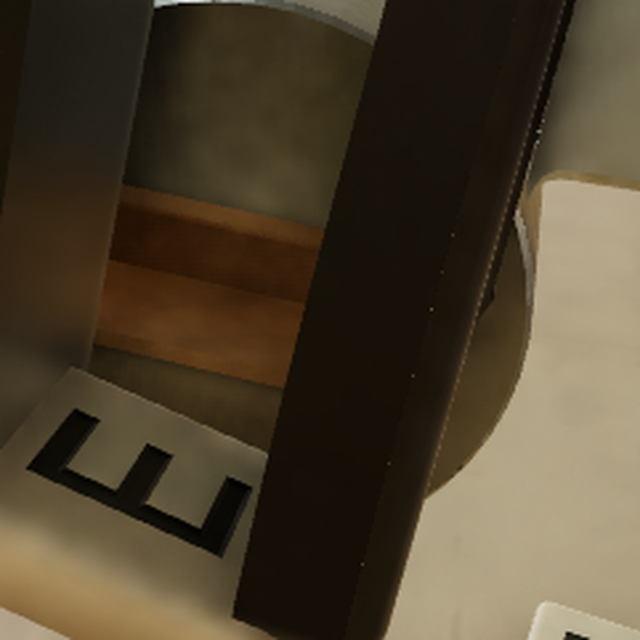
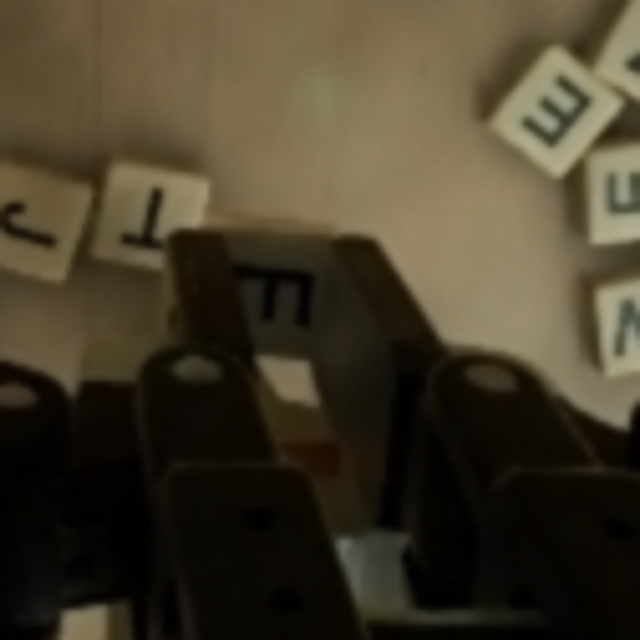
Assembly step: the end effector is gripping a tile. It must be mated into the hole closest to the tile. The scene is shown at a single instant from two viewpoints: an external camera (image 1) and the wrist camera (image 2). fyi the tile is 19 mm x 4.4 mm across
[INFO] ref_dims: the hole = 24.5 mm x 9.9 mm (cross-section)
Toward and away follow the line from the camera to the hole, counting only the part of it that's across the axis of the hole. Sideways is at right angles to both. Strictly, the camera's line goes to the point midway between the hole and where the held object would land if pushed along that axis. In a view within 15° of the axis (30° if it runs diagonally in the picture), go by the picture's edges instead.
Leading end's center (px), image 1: (179,442)
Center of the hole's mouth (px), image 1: (228,293)
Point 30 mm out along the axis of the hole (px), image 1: (92,532)
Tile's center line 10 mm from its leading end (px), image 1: (134,519)
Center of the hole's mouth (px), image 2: (263,458)
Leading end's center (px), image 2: (260,351)
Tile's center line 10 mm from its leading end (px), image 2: (266,285)
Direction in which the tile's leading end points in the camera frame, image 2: [-0.05, 0.96, 0.27]
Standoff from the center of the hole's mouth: 0.014 m
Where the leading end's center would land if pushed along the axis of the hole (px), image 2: (253,445)
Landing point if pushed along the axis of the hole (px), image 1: (230,345)
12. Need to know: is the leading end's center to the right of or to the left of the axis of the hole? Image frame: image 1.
Right
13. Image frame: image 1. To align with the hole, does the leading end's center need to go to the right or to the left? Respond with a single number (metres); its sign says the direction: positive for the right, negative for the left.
-0.002
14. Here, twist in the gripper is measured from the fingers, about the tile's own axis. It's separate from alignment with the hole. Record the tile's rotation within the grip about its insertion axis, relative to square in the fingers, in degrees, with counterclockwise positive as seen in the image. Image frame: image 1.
-9.5°
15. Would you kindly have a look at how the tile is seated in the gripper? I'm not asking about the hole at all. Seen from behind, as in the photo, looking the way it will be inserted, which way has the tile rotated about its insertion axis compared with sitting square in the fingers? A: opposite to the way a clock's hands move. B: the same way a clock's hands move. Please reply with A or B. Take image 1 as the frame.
B
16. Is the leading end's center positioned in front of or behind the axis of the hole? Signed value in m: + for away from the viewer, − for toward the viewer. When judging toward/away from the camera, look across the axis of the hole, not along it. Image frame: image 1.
0.003
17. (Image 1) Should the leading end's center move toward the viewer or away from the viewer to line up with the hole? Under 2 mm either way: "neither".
Toward
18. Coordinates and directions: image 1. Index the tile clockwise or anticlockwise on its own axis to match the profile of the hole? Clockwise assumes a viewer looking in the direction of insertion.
Anticlockwise
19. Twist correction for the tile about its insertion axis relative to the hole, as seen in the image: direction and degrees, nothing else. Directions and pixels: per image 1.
counterclockwise 11.5°
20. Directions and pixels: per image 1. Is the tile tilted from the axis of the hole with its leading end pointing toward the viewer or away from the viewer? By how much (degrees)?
4.3° away
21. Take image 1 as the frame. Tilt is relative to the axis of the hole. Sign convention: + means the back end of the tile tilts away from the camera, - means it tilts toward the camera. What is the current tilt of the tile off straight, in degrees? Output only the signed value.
-4.3
